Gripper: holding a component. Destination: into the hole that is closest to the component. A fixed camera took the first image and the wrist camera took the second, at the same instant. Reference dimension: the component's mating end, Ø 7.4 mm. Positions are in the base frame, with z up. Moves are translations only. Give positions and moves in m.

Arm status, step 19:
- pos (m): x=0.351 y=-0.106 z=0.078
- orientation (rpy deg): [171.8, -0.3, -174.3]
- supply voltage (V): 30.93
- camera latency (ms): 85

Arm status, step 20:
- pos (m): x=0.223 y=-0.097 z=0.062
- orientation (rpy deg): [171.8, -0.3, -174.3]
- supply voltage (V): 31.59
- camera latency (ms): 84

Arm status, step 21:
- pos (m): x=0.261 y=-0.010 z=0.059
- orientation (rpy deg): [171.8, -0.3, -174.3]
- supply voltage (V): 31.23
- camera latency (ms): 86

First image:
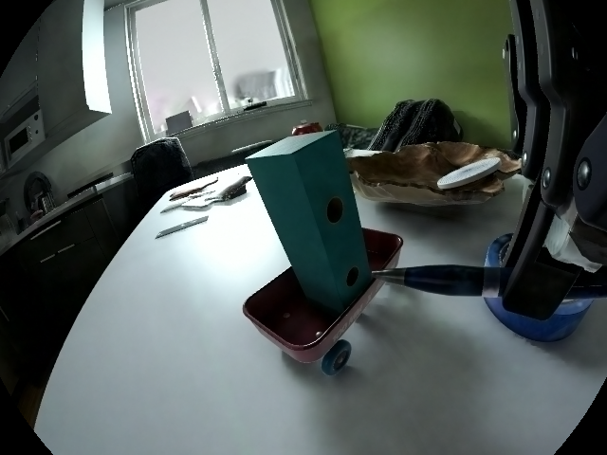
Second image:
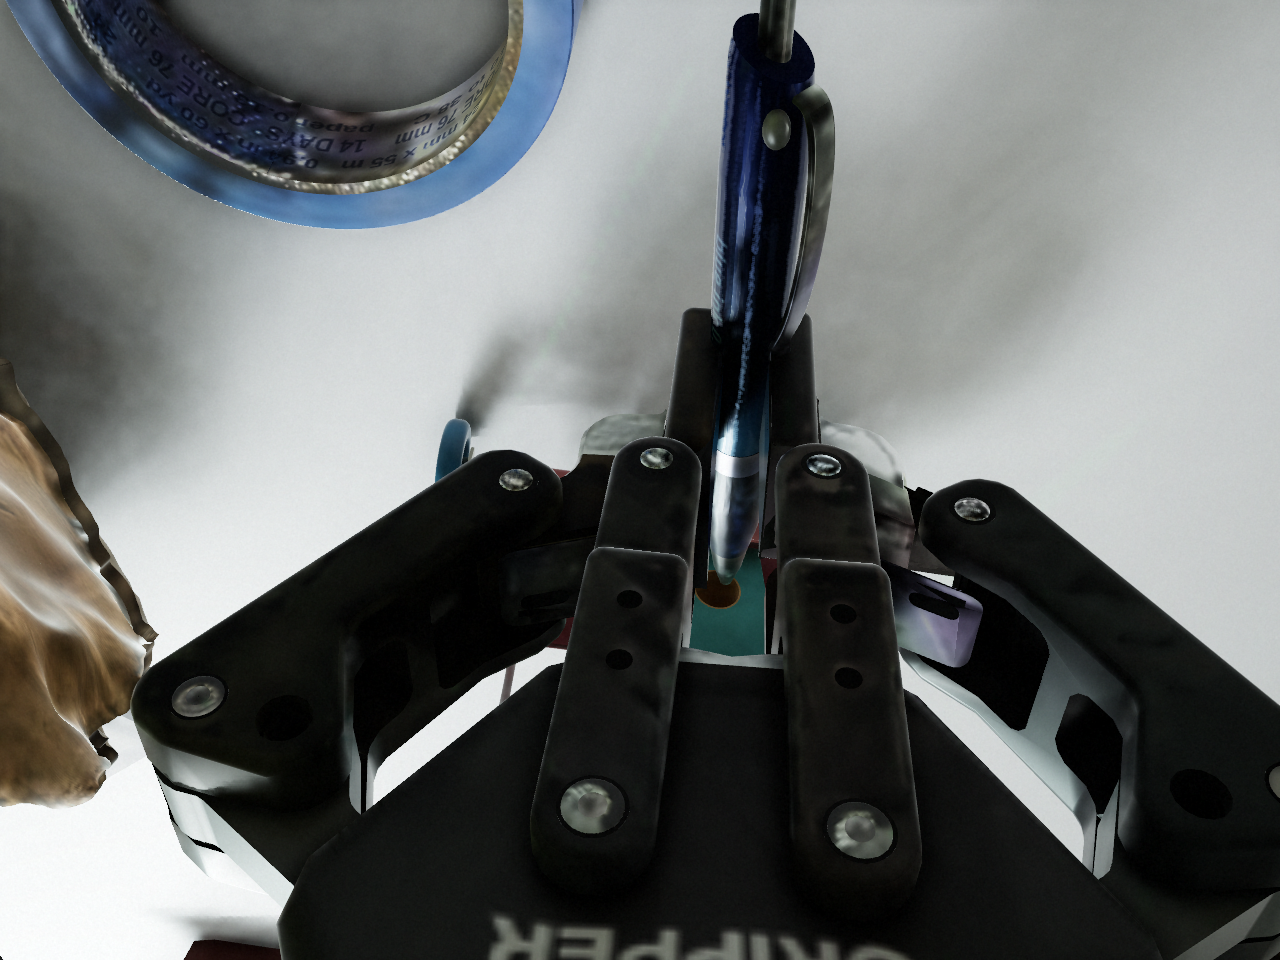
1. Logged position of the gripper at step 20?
x=0.223 y=-0.097 z=0.062
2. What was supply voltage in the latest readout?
31.23 V
